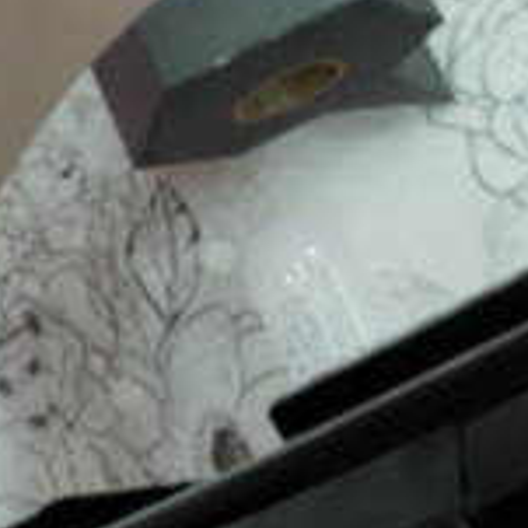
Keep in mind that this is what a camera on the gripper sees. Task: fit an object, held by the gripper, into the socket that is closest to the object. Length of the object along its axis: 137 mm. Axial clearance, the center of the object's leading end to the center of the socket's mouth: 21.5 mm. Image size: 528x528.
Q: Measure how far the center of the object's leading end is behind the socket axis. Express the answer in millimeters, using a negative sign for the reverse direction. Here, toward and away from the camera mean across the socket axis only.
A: -6.4
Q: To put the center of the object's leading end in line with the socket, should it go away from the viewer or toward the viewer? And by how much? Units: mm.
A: away, 6.4 mm
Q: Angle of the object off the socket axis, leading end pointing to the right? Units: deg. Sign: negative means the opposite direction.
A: -1
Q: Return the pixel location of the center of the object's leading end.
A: [277, 224]
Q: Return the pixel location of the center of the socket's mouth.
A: [288, 91]
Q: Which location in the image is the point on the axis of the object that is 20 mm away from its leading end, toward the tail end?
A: [333, 334]
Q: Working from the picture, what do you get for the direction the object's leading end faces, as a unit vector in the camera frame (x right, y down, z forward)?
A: [-0.45, -0.89, -0.01]
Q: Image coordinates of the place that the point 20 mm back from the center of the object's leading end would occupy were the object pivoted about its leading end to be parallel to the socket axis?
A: [331, 335]
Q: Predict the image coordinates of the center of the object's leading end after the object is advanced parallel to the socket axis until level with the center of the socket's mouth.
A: [223, 110]
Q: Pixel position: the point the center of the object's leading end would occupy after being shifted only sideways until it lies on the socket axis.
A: [341, 199]
